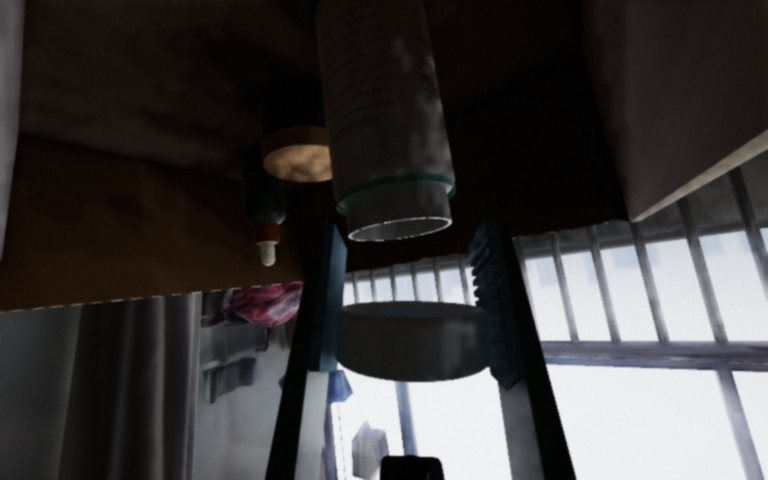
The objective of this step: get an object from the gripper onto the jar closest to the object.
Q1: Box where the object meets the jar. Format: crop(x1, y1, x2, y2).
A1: crop(210, 140, 520, 450)
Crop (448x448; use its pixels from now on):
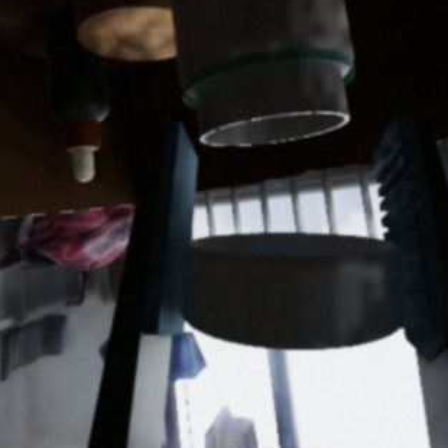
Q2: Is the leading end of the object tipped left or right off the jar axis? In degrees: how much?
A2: 7.5° right
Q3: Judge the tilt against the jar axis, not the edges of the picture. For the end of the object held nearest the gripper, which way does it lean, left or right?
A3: left
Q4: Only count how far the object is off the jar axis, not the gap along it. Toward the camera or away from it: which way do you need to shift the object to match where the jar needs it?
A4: Away
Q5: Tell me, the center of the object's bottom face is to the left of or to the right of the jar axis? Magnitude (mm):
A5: 0 mm
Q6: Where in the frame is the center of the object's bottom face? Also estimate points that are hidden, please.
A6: (289, 241)
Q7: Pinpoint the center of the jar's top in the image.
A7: (274, 131)
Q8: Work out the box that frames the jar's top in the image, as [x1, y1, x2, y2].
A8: [199, 112, 349, 146]
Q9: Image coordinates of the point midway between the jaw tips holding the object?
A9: (287, 139)
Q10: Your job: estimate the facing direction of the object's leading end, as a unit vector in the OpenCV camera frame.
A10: [0.00, -0.99, 0.13]
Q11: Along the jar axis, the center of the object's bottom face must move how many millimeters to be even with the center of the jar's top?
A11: 29 mm
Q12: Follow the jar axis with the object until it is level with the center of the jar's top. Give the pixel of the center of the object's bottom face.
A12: (272, 120)
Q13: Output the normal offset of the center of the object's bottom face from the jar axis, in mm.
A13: 16
